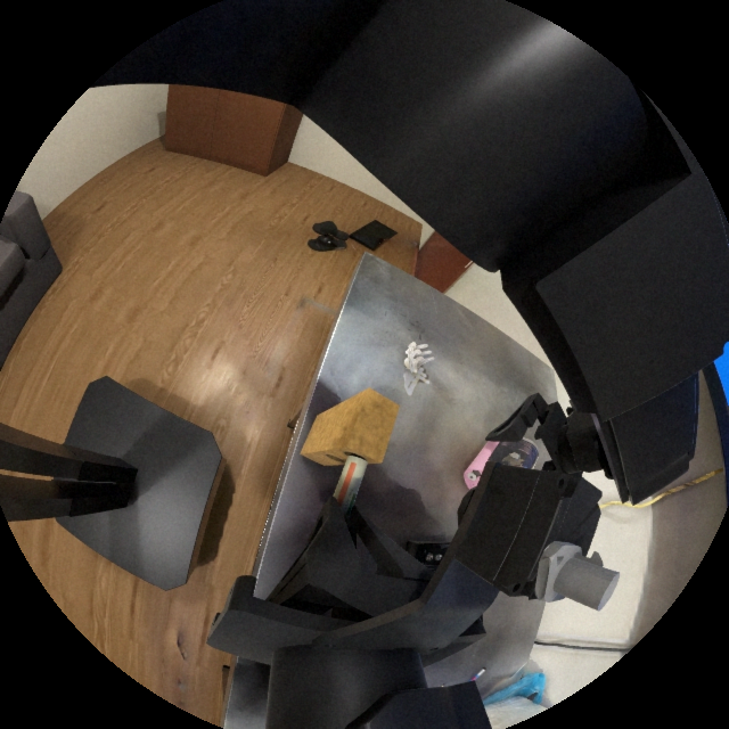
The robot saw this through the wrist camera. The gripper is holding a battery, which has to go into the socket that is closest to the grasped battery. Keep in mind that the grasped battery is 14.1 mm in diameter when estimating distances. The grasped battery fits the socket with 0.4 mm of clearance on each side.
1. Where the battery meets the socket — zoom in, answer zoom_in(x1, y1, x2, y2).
zoom_in(290, 420, 410, 540)
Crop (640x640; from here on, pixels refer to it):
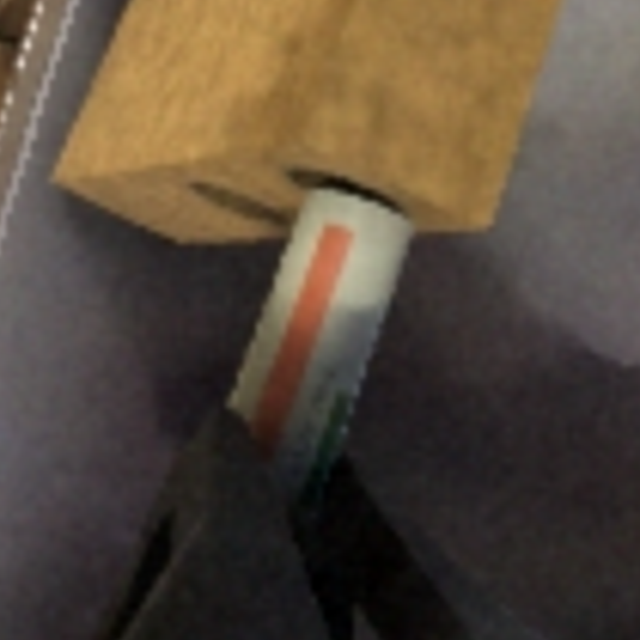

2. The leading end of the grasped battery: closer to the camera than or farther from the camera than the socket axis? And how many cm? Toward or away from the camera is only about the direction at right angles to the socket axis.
Hard to tell from this view: probably between 0.5 cm closer and 1.1 cm farther. A closer look or another angle would help.
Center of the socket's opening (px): (344, 193)
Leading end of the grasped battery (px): (362, 206)
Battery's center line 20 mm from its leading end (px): (310, 351)
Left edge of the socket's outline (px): (288, 173)
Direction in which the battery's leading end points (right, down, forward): [0.31, -0.78, 0.54]

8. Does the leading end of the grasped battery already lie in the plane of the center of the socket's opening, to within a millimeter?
Yes
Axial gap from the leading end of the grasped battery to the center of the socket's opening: 0.1 cm
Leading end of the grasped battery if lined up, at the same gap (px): (342, 198)
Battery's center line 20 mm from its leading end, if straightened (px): (308, 351)
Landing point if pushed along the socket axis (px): (364, 200)
